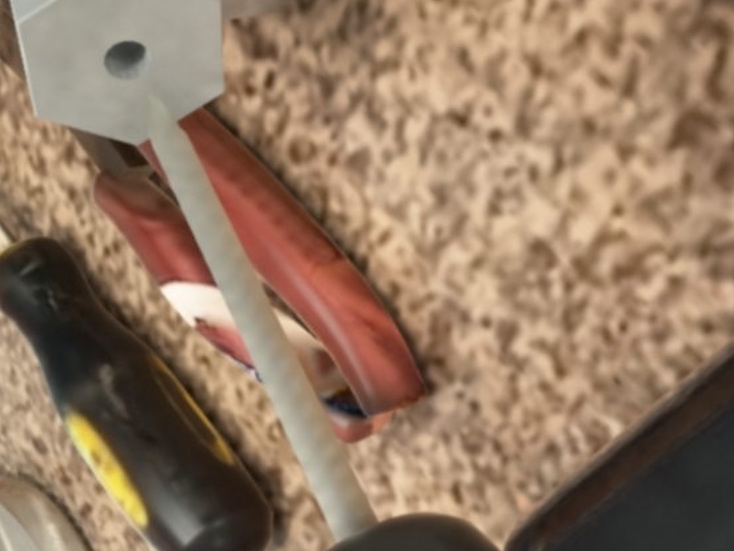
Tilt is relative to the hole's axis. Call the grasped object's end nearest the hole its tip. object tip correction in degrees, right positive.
6

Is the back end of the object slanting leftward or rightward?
It slants rightward.

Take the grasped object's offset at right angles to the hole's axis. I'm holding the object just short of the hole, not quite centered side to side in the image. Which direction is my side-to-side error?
Rightward.

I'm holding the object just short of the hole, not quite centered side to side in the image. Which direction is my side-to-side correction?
Leftward.

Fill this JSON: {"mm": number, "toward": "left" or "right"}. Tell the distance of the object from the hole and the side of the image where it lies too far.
{"mm": 1.3, "toward": "right"}

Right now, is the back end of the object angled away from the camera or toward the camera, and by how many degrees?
Away from the camera, 4 degrees

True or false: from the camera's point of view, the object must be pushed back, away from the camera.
False

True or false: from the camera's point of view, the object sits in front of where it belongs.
False
